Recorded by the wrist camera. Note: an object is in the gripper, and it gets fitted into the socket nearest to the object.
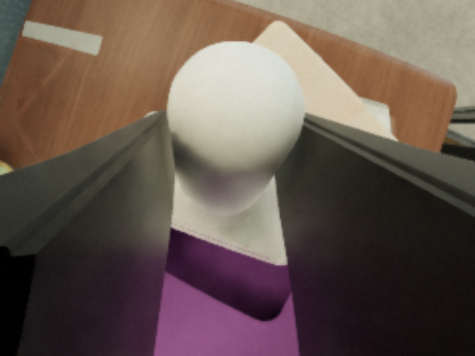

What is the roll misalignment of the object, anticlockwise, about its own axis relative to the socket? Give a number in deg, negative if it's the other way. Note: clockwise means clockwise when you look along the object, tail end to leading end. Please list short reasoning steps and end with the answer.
Across its leading end, its midline runs from (130, 157) to (306, 221)
Matched to the socket, that would run from (136, 146) to (301, 233)
So it's rolled about 8° anticlockwise
Final answer: +8
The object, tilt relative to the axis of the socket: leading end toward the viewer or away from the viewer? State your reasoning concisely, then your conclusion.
Leading end at (217, 190)
50 mm back along its center line: (239, 91)
If it were straight, that would be at (169, 55)
The difference has a component of 54.4 px toward the viewer
At about 5.46 px/mm, that's 54.4 / 5.46 = 10.0 mm
Its tail end leans asin(10.0 / 50) = 12° that way, so its leading end points away from the viewer
Final answer: away
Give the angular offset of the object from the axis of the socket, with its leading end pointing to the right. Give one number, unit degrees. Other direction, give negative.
-7
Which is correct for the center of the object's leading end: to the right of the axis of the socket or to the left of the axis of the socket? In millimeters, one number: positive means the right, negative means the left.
+5.8
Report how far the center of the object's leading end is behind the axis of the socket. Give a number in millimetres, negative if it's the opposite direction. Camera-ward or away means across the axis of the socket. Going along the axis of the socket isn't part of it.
+8.1
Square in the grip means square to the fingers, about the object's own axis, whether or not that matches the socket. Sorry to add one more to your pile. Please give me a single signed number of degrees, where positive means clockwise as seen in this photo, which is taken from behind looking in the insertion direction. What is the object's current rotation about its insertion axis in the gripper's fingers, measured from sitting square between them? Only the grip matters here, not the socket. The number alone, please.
21
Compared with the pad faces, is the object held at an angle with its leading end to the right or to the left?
left
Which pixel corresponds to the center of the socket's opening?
(214, 241)
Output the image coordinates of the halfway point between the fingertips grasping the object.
(220, 128)
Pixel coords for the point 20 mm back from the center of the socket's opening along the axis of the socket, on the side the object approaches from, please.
(202, 219)
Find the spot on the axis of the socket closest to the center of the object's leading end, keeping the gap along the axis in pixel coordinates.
(207, 227)
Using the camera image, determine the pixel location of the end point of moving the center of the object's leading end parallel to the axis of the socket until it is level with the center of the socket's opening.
(223, 208)
